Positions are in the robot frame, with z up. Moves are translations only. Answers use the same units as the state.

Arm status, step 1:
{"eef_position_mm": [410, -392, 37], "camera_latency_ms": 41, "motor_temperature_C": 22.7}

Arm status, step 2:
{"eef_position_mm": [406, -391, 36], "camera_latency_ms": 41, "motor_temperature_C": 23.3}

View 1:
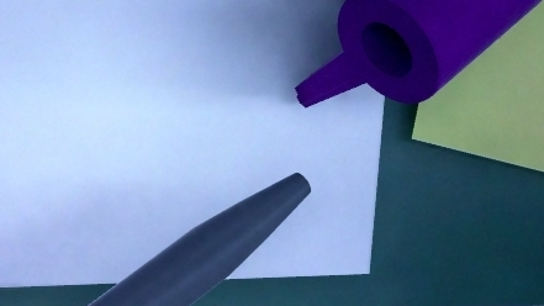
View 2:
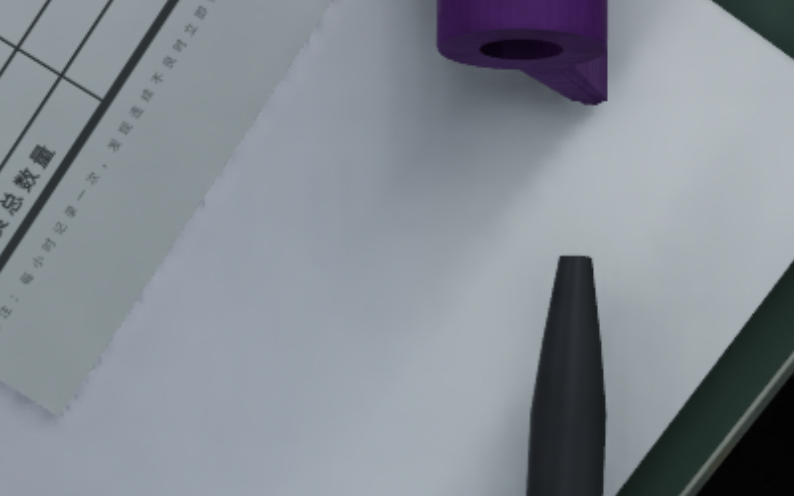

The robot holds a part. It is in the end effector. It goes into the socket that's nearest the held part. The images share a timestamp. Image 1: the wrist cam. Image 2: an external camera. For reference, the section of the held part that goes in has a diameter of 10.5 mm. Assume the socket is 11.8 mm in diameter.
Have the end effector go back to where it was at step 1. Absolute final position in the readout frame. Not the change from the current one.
[410, -392, 37]
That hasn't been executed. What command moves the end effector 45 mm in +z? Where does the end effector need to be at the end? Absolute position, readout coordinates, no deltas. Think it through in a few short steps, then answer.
Now at [406, -391, 36]
Move by [0, 0, 45]
x: 406 + 0 = 406
y: -391 + 0 = -391
z: 36 + 45 = 81
Answer: [406, -391, 81]
